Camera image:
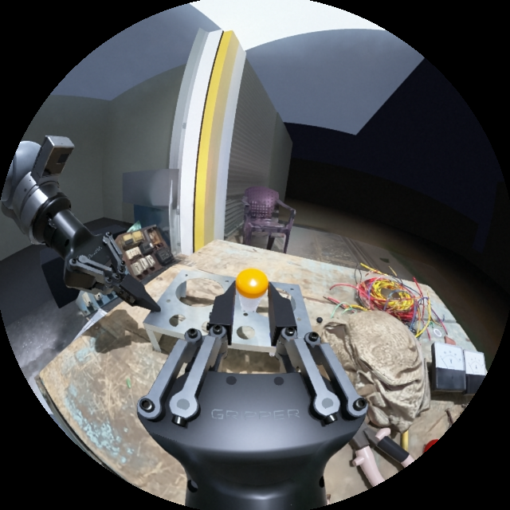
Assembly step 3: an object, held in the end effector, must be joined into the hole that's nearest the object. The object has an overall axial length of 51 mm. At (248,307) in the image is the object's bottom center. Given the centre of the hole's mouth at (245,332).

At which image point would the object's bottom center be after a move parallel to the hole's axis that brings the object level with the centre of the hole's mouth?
(245,329)
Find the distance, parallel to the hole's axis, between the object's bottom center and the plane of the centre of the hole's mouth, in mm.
35.1 mm
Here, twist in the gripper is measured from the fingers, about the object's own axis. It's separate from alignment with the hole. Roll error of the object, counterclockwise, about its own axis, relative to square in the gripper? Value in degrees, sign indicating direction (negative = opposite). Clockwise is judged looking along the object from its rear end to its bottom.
0
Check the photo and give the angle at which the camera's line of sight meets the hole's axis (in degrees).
41 deg
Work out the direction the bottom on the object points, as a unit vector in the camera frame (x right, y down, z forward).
[-0.09, 0.71, 0.70]
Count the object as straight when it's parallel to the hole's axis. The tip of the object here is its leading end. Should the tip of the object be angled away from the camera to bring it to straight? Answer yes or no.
no
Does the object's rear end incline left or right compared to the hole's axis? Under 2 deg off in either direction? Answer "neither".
neither
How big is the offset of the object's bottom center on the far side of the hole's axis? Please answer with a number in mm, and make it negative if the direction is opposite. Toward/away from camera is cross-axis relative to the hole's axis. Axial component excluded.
4.0
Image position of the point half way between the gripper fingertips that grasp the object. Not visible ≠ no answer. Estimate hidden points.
(251,282)
